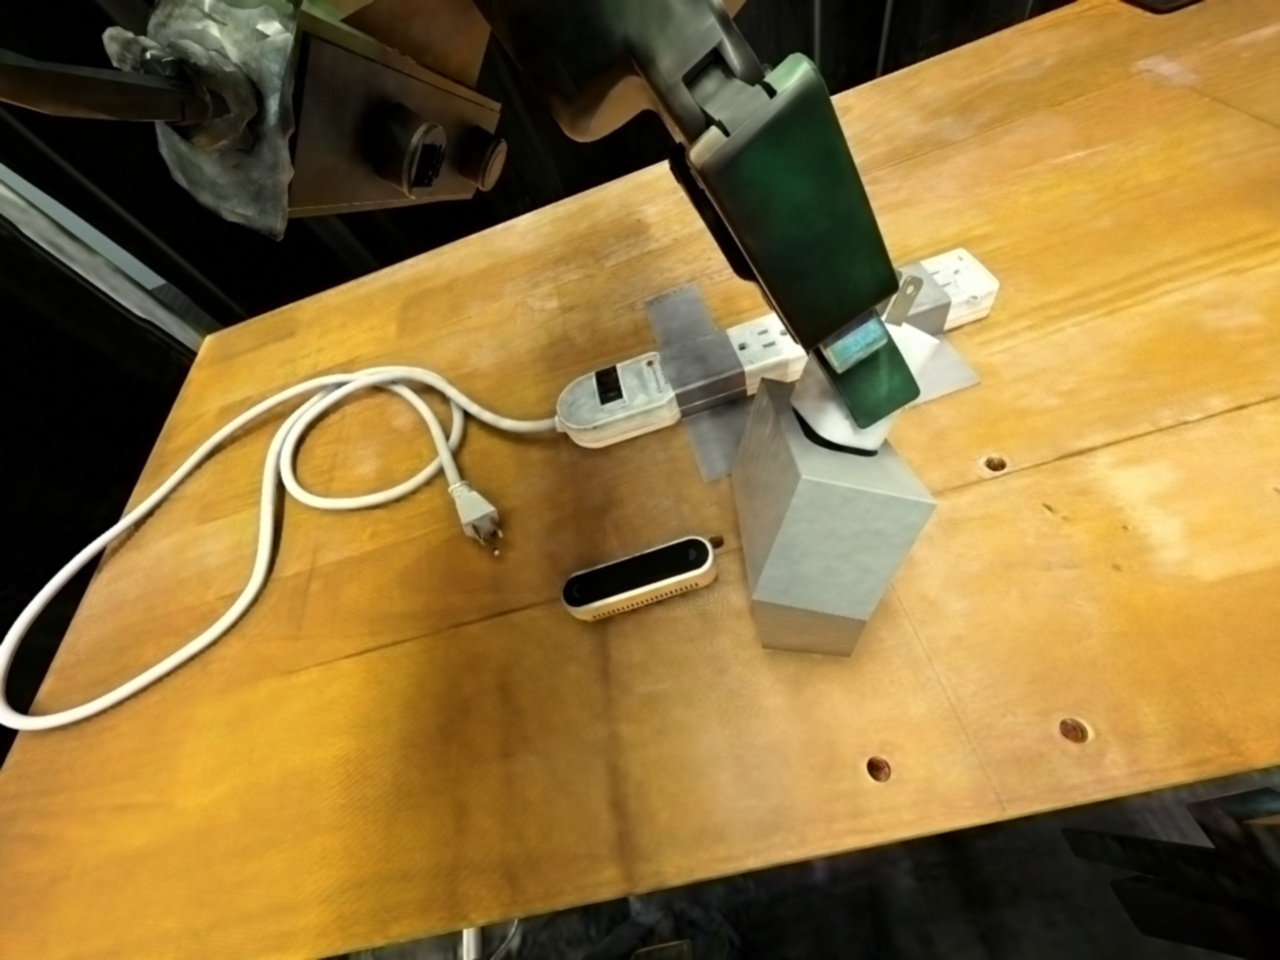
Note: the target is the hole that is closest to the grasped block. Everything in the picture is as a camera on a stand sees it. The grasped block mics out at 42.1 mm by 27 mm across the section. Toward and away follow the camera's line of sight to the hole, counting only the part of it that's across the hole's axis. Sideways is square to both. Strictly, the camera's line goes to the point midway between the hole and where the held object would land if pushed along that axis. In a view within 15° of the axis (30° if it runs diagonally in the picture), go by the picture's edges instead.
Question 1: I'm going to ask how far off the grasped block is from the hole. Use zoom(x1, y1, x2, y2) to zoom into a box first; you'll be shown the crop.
zoom(630, 230, 950, 550)
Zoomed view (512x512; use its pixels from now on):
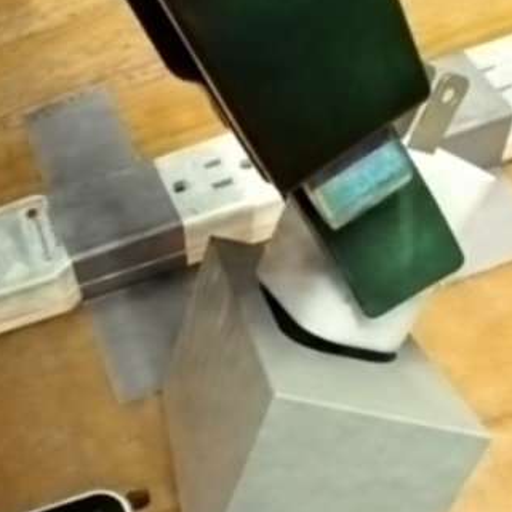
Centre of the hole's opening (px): [323, 316]
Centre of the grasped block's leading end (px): [322, 307]
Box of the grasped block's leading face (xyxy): [255, 269, 397, 352]
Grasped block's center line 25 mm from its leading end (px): [369, 213]
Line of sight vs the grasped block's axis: 73°
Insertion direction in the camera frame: [-0.17, 0.84, 0.52]
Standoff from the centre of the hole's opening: 1.5 mm
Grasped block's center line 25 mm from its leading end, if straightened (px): [363, 211]
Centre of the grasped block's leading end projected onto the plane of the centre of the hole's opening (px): [320, 313]
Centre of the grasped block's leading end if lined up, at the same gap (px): [325, 311]
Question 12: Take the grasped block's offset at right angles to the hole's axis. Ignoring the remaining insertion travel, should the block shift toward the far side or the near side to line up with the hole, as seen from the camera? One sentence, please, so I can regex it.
It should shift toward the near side.
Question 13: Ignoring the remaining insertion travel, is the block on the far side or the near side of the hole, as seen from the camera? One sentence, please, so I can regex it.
It is on the far side.
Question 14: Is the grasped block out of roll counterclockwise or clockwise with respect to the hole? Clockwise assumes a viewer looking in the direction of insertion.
Counterclockwise
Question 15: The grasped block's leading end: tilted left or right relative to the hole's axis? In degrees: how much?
3° left
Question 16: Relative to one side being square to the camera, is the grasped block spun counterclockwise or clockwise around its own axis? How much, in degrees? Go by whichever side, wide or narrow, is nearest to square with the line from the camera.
34° counterclockwise
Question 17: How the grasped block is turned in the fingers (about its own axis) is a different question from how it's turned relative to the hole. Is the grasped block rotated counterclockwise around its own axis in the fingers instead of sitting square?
Yes
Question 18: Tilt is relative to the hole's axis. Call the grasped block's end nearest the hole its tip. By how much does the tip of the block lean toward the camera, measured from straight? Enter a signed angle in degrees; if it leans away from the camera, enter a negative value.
2°
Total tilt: 4°
